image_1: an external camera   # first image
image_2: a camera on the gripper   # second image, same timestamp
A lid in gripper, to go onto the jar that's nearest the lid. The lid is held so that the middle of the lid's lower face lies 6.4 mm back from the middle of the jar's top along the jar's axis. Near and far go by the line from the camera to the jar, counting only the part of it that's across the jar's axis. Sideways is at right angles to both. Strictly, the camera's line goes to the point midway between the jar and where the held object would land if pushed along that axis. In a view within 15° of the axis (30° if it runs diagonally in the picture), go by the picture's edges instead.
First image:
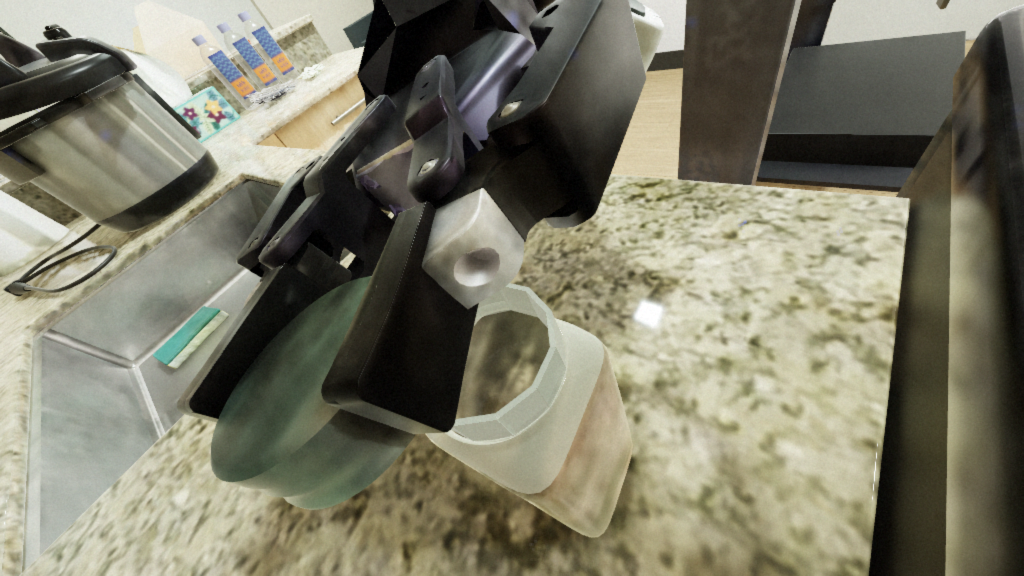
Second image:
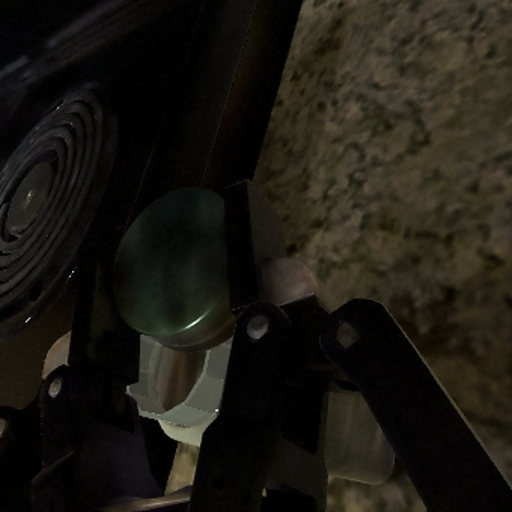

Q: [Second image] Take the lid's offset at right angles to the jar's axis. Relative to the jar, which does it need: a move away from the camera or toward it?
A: away

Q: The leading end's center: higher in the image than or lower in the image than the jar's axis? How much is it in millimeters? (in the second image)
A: 25.0 mm higher

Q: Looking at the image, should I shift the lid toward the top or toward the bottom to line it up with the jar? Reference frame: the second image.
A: Shift it toward the bottom of the image.

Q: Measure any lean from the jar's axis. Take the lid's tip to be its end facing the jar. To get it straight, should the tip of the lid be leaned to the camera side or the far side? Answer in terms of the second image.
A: Lean it 11° to the camera side.

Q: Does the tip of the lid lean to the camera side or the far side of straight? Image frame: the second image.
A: It leans to the far side, by 11°.

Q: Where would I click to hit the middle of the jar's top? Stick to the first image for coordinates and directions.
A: (478, 343)

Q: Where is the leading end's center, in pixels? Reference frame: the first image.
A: (365, 393)

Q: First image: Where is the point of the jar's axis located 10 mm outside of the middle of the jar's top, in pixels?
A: (460, 321)

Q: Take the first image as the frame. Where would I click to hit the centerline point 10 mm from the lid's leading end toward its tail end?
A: (330, 371)

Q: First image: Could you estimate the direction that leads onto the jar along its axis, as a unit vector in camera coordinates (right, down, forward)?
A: [0.32, 0.61, 0.73]

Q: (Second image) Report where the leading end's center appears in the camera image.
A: (200, 277)

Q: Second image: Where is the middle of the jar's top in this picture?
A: (165, 353)

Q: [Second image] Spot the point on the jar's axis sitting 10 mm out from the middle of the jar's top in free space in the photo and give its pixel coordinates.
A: (141, 344)

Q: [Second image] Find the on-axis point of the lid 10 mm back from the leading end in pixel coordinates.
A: (181, 265)

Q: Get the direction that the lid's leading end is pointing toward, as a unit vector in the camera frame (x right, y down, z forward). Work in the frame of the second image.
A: [0.54, 0.43, 0.72]

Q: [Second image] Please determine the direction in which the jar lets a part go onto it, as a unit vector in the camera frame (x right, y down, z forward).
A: [0.69, 0.42, 0.59]

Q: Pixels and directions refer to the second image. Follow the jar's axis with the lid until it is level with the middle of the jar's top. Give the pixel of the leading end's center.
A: (214, 284)

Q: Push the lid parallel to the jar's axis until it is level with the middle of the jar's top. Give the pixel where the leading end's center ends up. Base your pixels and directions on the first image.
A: (382, 403)
